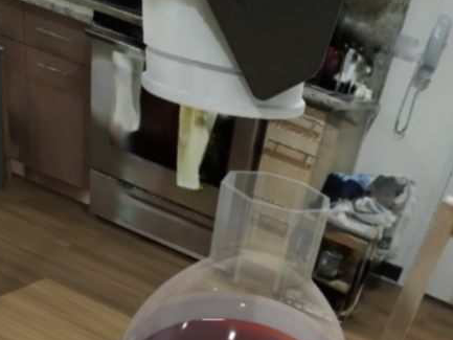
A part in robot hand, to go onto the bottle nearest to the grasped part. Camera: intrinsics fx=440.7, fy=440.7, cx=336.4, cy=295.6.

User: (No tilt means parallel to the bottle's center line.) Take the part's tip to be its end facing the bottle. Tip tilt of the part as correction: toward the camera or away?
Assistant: As correction, the tip should be tilted 2.5° toward the camera.
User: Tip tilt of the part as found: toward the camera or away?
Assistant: As found, the tip is tilted 2.5° away from the camera.
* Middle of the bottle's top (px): [279, 190]
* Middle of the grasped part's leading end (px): [226, 97]
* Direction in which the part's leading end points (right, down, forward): [-0.19, 0.83, 0.53]
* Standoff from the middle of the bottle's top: 16.0 mm
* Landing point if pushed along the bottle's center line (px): [215, 173]
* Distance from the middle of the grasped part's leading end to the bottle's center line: 14.5 mm
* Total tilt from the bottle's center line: 6.0°
